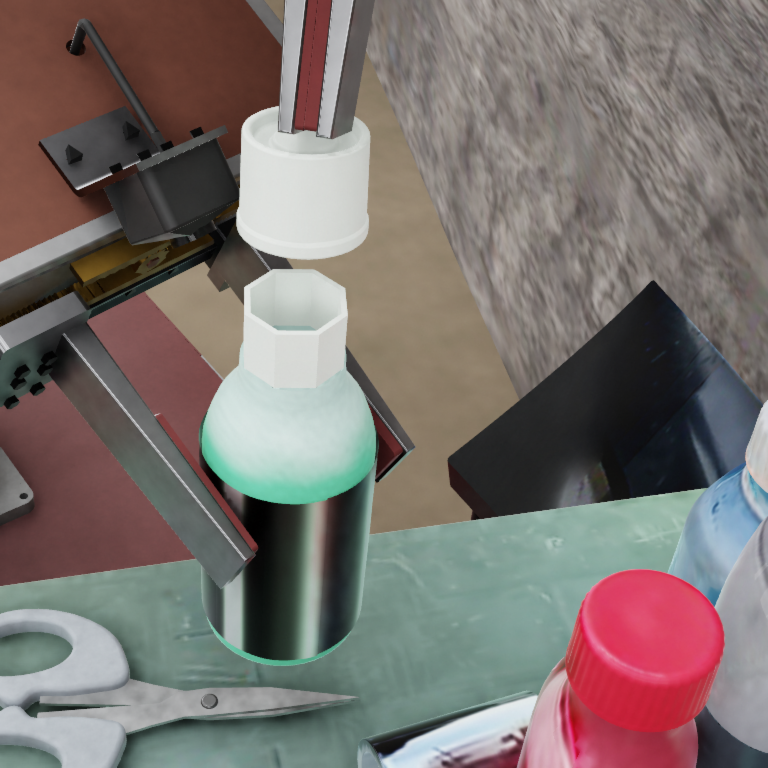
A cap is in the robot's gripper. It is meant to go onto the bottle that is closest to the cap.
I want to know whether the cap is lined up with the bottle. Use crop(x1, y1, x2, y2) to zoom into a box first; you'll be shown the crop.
crop(170, 150, 450, 430)
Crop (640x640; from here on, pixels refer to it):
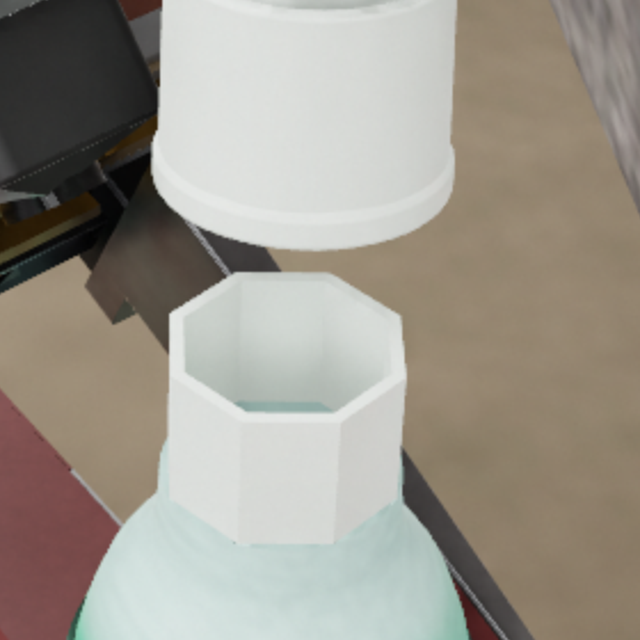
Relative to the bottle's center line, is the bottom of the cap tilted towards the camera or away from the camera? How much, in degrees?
Towards, 8°
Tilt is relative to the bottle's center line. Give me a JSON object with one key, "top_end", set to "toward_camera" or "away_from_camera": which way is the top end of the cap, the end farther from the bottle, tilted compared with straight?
{"top_end": "away_from_camera"}
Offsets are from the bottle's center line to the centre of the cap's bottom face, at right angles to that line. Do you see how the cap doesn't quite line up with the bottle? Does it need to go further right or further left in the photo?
It needs to go further left.
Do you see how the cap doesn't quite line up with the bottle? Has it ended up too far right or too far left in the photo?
It's ended up too far right.
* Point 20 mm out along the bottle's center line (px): (293, 189)
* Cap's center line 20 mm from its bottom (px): (309, 8)
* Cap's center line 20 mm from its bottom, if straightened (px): (309, 23)
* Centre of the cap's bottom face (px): (302, 185)
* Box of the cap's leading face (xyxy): [152, 116, 452, 259]
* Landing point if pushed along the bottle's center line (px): (299, 266)
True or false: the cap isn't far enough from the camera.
False
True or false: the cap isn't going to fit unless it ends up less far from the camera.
True
